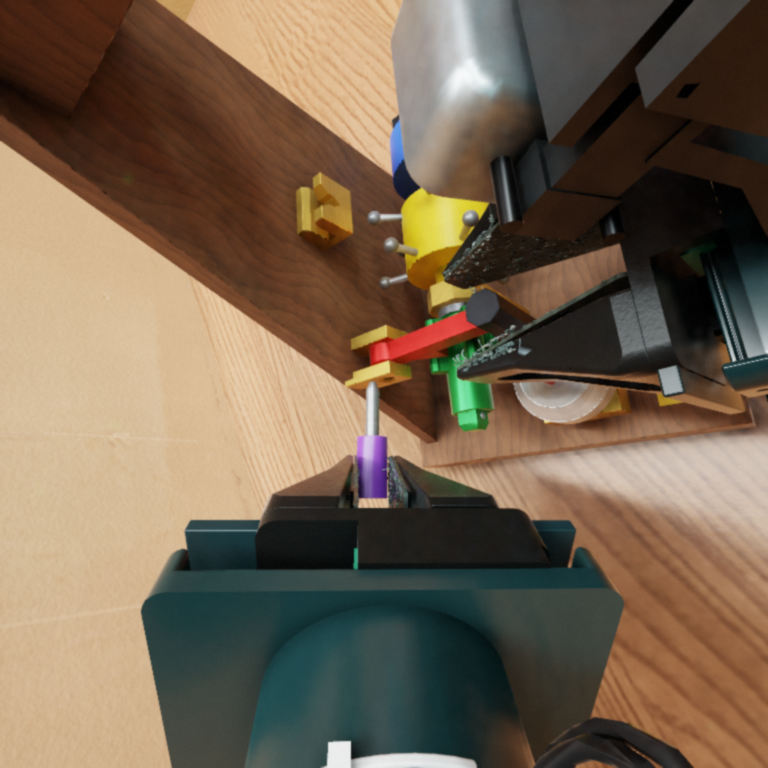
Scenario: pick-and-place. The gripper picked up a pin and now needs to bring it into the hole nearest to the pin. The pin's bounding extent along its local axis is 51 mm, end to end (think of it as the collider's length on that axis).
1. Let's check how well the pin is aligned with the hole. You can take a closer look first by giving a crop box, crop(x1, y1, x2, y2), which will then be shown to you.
crop(310, 350, 410, 450)
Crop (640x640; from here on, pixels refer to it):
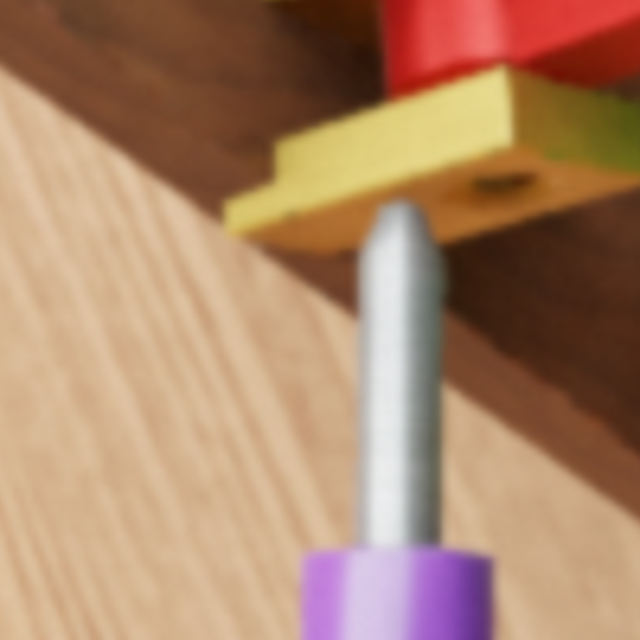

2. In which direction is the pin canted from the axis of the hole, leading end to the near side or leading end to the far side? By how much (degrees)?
Near side, 0.7°

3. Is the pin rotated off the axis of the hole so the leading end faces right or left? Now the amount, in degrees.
Right, 5.0°

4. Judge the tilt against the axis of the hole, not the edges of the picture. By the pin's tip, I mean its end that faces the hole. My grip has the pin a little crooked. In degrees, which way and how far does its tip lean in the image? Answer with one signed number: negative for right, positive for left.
-5.0°
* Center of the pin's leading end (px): [402, 204]
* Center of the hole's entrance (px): [498, 190]
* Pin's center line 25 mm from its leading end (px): [398, 559]
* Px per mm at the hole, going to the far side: 3.7
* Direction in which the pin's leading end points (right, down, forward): [0.00, -0.97, 0.24]
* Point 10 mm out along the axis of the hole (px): [510, 326]
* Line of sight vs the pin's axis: 75.7°
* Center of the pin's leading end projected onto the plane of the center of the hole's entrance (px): [400, 185]
